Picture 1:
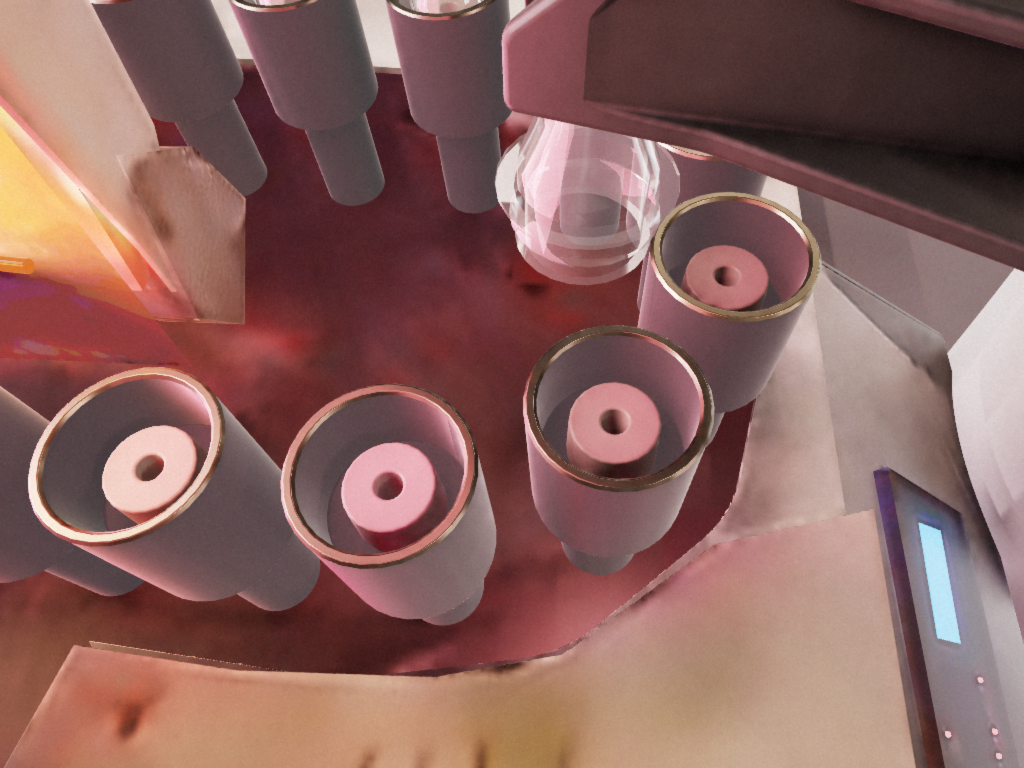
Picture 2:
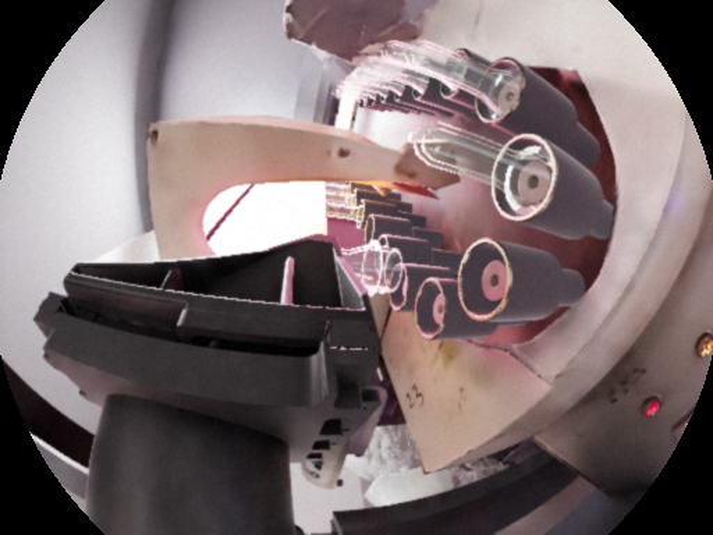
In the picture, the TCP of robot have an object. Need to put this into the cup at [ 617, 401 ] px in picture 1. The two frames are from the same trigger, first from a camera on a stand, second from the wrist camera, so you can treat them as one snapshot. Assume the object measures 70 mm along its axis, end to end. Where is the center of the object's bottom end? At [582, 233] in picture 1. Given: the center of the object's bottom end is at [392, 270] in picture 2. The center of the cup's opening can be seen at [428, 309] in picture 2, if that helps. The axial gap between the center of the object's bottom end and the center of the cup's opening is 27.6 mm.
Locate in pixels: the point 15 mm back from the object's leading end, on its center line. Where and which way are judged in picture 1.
[587, 170]
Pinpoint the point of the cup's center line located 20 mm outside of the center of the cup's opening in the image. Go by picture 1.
[624, 348]
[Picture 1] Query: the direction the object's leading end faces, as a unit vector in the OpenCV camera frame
[0.03, 0.53, 0.85]
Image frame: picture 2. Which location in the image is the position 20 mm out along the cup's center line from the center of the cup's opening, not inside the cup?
[398, 308]
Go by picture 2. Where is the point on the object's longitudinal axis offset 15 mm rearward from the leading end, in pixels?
[367, 267]
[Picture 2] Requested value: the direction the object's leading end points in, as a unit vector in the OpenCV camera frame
[0.96, 0.10, 0.26]
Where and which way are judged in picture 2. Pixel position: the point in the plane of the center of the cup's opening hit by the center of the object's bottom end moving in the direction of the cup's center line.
[435, 274]
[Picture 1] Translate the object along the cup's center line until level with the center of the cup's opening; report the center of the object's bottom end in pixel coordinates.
[579, 319]
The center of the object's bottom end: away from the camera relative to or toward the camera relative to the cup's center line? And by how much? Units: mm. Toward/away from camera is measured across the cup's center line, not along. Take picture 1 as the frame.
19.9 mm away
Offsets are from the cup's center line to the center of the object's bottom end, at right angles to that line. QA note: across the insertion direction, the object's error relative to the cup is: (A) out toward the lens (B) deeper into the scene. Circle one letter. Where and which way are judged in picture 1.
B
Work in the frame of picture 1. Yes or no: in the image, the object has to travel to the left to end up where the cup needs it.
No
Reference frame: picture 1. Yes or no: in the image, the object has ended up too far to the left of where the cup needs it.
Yes
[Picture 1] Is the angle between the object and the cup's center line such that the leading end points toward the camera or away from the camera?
Toward
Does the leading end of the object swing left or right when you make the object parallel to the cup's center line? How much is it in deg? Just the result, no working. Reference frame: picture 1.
2° right
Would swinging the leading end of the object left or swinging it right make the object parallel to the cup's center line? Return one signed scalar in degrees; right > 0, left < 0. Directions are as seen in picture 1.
+2
